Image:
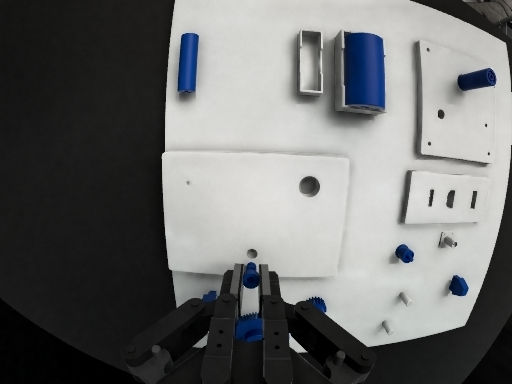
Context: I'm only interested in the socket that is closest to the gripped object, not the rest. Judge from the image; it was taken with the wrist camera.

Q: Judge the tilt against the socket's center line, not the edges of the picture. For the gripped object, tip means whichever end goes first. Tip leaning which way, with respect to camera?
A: Away from the camera.
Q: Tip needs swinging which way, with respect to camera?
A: Toward the camera.
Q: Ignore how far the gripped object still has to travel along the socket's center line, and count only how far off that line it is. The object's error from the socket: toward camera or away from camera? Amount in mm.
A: Away from camera, 8.7 mm.
